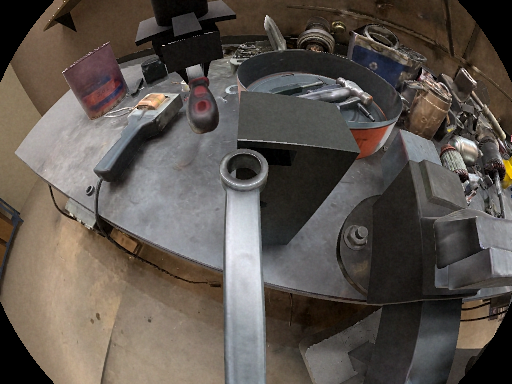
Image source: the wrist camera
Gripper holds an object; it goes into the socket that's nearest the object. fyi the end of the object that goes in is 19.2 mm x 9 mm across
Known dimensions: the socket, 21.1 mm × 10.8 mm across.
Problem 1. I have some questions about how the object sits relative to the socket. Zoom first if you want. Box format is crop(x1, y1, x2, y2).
crop(120, 130, 320, 330)
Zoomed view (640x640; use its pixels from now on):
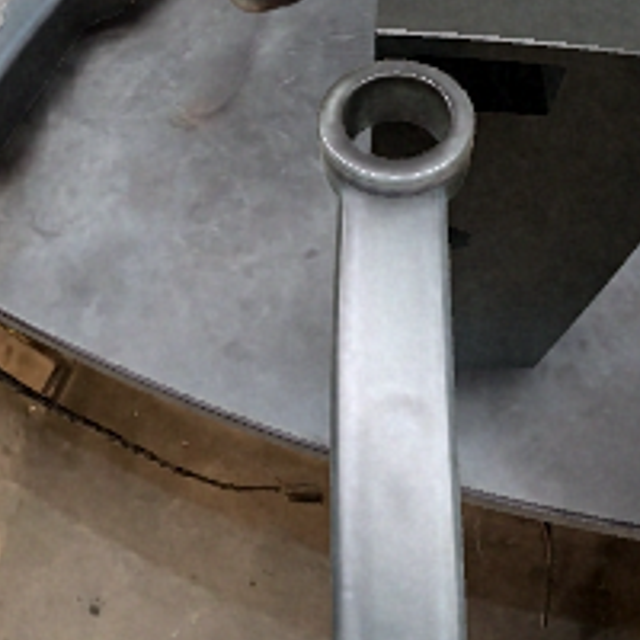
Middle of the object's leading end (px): (397, 81)
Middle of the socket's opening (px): (485, 86)
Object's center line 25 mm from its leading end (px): (393, 244)
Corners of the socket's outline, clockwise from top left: (413, 54), (567, 66), (548, 116), (407, 107)
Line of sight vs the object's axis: 46°
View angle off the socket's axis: 48°
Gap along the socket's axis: 1.1 mm
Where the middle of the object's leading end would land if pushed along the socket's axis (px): (397, 75)

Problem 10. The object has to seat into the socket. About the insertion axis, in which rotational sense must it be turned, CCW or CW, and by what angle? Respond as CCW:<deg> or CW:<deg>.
CW:3

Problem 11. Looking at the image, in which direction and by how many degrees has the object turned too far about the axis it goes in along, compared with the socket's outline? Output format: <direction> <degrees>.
counterclockwise 3

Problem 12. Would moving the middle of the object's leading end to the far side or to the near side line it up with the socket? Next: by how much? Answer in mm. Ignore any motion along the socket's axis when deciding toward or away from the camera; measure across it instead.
Far side, 3.2 mm

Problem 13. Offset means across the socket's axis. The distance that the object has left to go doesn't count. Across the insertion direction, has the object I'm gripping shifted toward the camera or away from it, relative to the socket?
It has shifted toward the camera.
